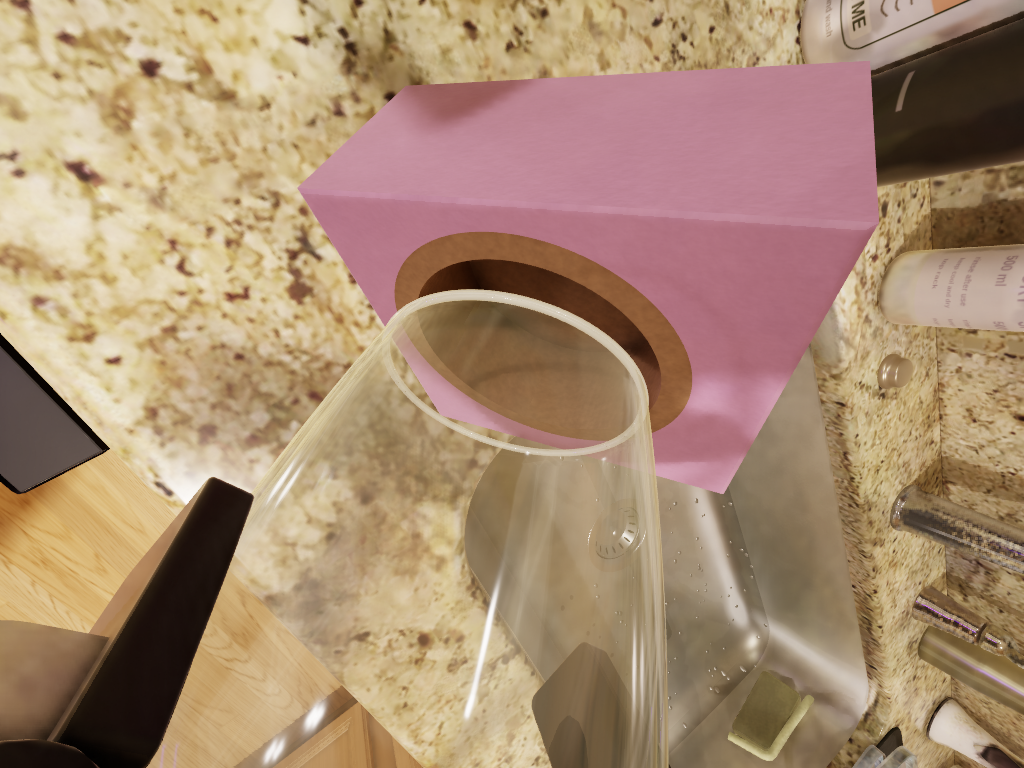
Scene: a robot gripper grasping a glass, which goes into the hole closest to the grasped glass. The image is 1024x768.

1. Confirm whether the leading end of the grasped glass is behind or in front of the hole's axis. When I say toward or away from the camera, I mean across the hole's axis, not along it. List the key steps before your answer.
Leading end at (510, 388), hole at (530, 361)
Gap along the axis ≈ 20.8 mm
Pushed straight in, it lands at (538, 329)
Its miss has a component of 31.8 px toward the viewer
Scale that way ≈ 1.89 px/mm
Offset = 31.8 / 1.89 = 16.8 mm
Answer: In front
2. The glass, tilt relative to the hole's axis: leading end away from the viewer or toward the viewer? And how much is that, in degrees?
4° away
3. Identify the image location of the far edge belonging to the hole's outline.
(507, 409)
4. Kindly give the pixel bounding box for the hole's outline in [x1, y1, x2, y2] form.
[418, 259, 660, 429]
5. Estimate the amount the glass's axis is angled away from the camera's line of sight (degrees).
58
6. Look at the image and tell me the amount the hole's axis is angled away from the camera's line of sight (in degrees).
58
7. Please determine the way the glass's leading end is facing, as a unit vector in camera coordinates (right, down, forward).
[0.25, -0.81, 0.54]
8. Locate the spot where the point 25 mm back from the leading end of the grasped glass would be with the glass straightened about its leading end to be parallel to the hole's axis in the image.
(469, 474)
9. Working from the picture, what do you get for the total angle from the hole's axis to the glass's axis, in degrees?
8
